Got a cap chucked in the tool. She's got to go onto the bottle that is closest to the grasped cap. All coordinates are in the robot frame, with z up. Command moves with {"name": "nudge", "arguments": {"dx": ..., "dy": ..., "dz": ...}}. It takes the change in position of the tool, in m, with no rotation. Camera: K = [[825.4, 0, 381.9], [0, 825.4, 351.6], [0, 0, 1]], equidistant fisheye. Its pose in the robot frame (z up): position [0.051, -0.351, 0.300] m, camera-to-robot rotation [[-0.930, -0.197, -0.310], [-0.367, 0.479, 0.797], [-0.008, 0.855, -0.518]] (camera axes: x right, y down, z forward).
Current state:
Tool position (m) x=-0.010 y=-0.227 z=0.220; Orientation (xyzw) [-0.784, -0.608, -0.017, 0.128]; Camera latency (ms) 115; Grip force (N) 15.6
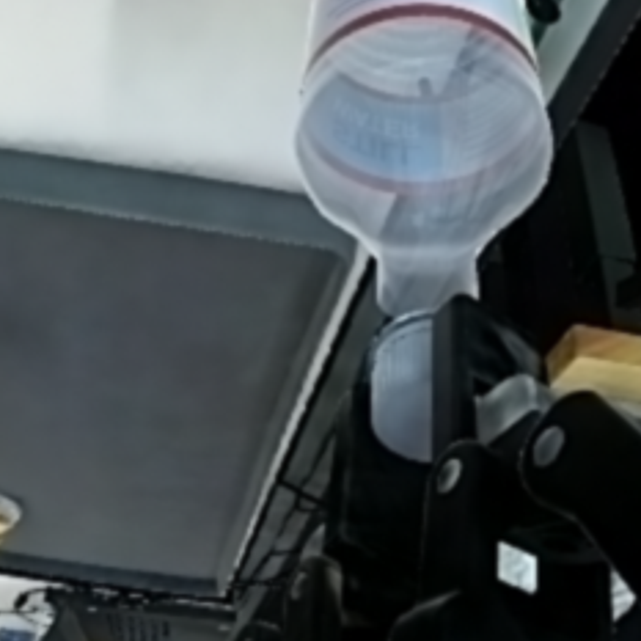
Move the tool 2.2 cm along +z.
{"name": "nudge", "arguments": {"dx": 0.000, "dy": 0.000, "dz": 0.022}}
